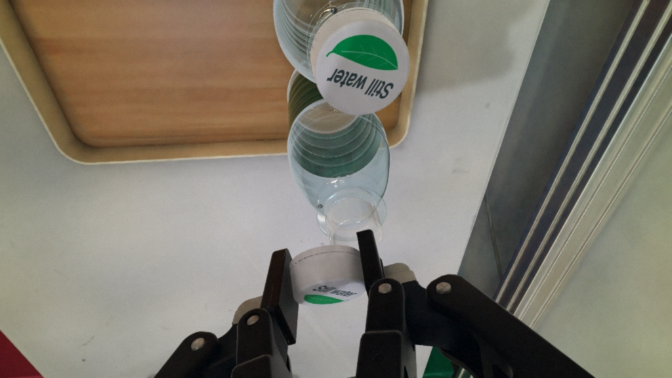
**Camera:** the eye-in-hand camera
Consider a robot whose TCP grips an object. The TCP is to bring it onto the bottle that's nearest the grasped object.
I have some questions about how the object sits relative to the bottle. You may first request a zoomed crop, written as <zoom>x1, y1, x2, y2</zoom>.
<zoom>270, 158, 490, 378</zoom>
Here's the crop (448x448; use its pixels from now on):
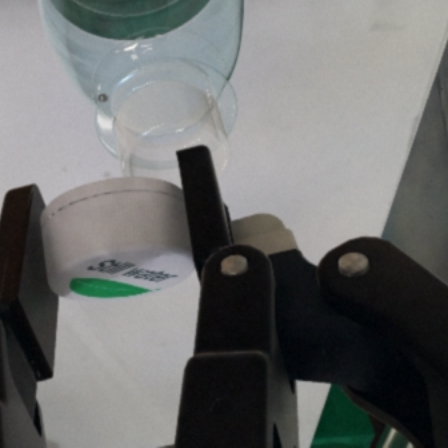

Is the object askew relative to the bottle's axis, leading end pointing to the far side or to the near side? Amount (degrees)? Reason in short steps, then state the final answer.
If it were straight, the object would be seen about 48° from end-on
It's seen about 66° from end-on
Its tail end leans 66 - 48 = 18° to the far side, so its leading end points to the near side
So: near side, 18°

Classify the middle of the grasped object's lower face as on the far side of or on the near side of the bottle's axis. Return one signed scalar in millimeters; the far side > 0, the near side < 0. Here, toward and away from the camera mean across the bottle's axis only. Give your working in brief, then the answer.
Leading end at [114, 210], bottle at [176, 163]
Gap along the axis ≈ 6.5 mm
Pushed straight on, it lands at [112, 189]
Its miss has a component of 14.4 px to the far side
Scale that way ≈ 3.09 px/mm
Offset = 14.4 / 3.09 = 4.7 mm
So: 4.7

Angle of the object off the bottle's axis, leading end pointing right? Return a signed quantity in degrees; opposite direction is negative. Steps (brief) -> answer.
Leading end at [114, 210]
10 mm back along its center line: [120, 253]
If it were straight, that would be at [118, 246]
The difference has a component of 0.3 px right
At about 4.7 px/mm, that's 0.3 / 4.7 = 0.1 mm
Its tail end leans asin(0.1 / 10) = 1° that way, so its leading end points left
So: -1
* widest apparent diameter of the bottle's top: 113 px
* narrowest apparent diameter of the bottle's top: 80 px
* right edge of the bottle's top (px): [232, 154]
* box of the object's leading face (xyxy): [40, 176, 187, 240]
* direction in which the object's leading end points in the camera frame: [-0.15, -0.81, 0.56]
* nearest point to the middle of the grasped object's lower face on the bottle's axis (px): [181, 184]
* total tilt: 18°
